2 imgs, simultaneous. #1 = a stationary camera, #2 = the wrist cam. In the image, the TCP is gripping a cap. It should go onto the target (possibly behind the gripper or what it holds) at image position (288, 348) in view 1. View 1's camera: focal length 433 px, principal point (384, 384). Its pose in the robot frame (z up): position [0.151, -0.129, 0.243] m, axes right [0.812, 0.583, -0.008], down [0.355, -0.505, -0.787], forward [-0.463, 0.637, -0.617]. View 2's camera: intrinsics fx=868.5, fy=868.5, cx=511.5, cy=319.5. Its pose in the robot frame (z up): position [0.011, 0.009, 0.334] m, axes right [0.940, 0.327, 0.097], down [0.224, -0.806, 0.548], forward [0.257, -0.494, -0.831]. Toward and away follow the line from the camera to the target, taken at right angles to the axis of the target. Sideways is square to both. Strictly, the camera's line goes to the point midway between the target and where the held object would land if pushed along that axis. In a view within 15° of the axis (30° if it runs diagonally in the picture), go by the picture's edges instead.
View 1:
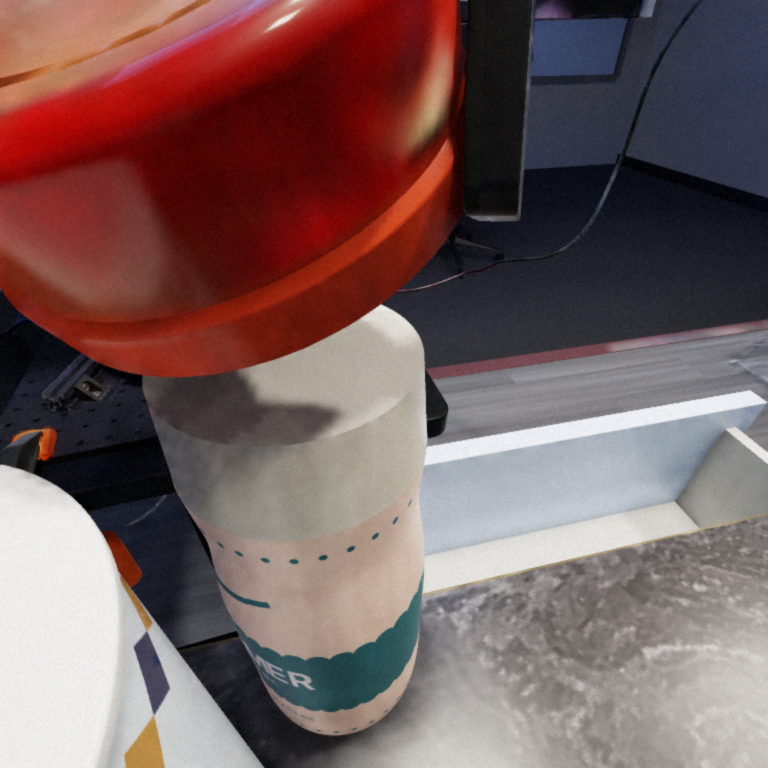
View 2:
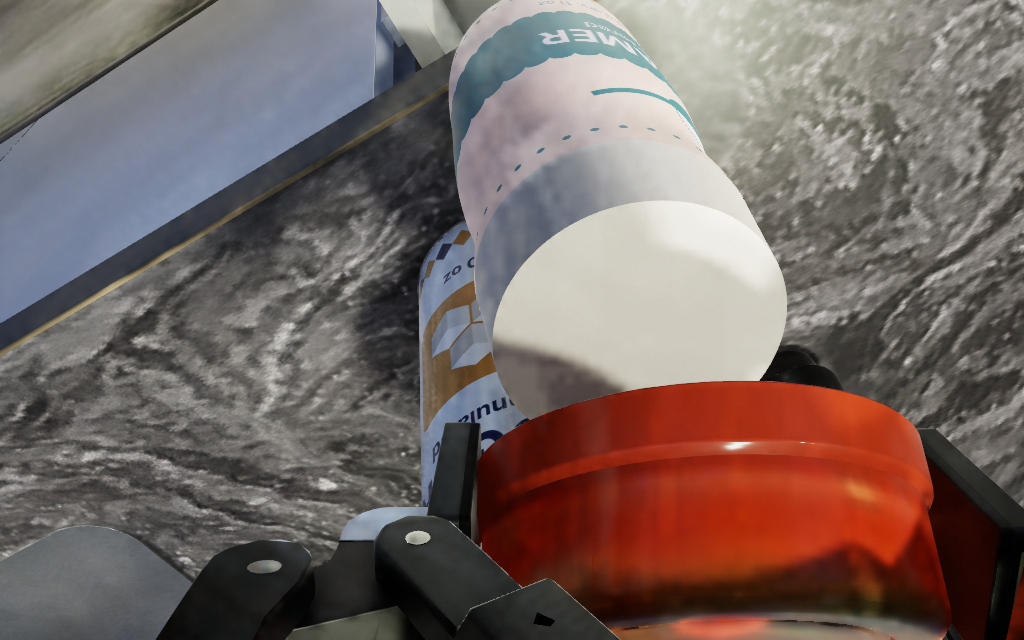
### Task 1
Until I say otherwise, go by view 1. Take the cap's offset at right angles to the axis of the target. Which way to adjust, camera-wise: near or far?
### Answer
Far.
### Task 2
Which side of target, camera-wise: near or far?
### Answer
Near.
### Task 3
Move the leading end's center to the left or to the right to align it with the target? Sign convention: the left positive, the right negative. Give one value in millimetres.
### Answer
-2
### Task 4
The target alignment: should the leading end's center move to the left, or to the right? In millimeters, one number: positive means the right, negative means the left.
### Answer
2
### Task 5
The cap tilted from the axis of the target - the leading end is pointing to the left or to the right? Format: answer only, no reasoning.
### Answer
Right
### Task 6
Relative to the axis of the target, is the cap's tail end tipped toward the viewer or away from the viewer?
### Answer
Toward
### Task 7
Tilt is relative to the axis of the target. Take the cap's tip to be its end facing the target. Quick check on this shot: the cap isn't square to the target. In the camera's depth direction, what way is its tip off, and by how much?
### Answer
Away from the camera, 20°
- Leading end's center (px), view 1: (250, 184)
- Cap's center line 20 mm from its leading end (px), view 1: (177, 51)
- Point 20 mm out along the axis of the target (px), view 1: (274, 265)
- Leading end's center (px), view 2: (689, 474)
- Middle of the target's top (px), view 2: (641, 336)
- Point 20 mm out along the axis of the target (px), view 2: (664, 395)
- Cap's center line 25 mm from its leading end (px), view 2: (706, 620)
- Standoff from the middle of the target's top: 36 mm
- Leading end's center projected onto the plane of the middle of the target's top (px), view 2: (643, 354)
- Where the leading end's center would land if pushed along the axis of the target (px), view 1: (283, 360)
